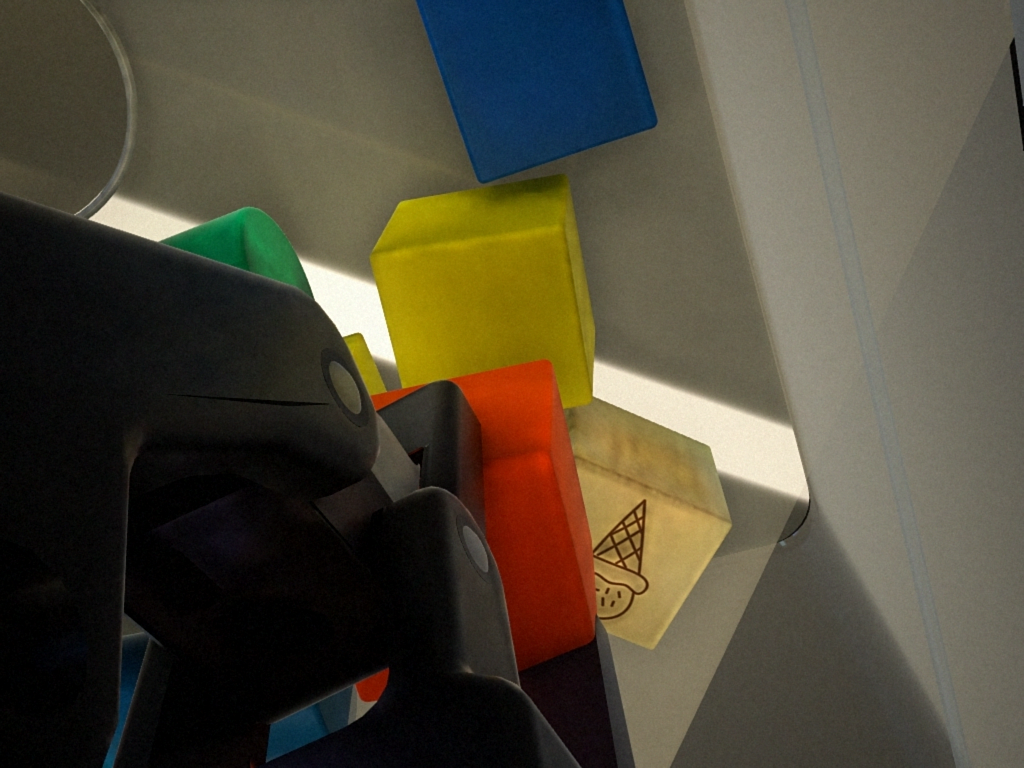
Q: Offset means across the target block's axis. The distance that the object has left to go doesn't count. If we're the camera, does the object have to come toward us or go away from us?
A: toward us

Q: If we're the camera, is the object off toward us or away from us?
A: away from us

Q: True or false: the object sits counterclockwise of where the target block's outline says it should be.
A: True.

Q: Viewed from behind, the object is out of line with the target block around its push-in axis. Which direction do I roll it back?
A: Clockwise

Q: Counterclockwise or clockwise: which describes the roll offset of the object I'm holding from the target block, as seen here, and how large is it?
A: Counterclockwise, 2.9°.
